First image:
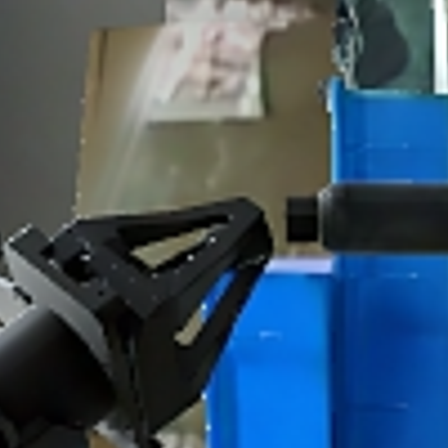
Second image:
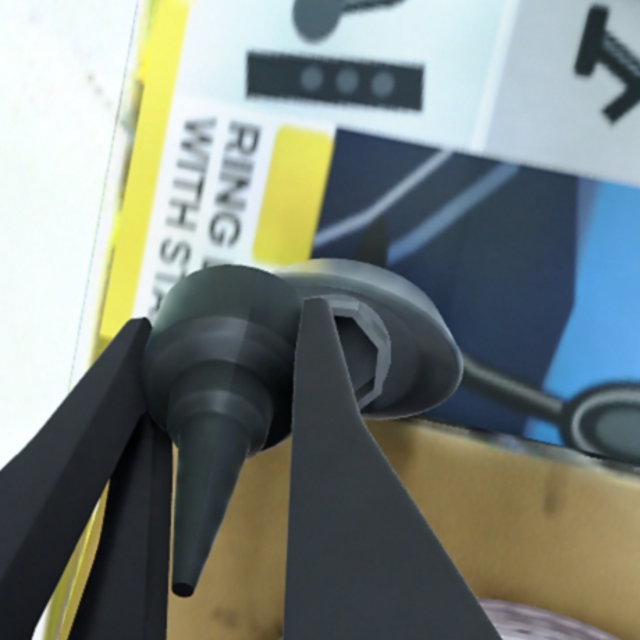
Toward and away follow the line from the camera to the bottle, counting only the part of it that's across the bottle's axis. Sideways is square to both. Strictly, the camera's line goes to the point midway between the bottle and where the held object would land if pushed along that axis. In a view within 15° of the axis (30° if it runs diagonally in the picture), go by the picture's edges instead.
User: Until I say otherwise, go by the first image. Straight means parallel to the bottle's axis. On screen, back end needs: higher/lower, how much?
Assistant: Higher, 20°

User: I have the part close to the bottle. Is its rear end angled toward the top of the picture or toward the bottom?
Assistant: Bottom

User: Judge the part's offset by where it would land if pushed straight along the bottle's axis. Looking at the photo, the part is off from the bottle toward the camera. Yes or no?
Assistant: No

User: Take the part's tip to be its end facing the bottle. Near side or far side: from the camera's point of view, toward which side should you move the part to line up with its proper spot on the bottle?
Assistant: Near side

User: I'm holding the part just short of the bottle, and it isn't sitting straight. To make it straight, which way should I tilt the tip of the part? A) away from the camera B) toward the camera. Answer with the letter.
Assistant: B

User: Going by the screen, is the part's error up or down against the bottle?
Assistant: The error is down on the screen.

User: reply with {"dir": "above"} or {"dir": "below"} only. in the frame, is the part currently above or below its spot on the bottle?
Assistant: {"dir": "below"}
